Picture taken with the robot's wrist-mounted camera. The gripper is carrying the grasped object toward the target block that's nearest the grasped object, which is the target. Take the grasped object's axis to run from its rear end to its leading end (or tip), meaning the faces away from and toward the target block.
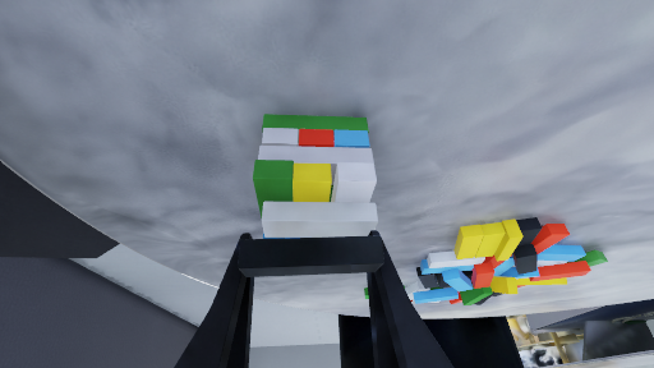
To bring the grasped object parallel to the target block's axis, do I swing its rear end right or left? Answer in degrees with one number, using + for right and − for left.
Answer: -1
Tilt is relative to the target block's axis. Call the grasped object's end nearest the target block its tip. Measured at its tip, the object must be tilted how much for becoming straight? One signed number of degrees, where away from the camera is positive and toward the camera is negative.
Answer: +8°
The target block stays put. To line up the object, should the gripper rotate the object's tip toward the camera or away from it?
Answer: Rotate the tip 8° away from the camera.
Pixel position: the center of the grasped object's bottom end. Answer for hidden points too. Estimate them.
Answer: [311, 243]
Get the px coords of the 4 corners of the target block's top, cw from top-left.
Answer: [291, 181], [332, 181], [329, 202], [292, 202]
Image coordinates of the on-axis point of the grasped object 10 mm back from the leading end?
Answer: [312, 270]
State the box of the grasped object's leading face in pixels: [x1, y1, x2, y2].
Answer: [239, 235, 381, 251]
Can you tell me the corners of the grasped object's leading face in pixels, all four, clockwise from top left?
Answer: [239, 239], [381, 235], [372, 247], [247, 251]
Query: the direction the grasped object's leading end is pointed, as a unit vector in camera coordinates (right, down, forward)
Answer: [-0.05, -0.88, 0.47]
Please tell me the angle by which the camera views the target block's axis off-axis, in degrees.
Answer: 56
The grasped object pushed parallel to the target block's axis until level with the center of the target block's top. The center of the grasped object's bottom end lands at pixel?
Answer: [311, 192]
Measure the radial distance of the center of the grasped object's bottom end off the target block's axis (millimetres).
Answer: 0.3
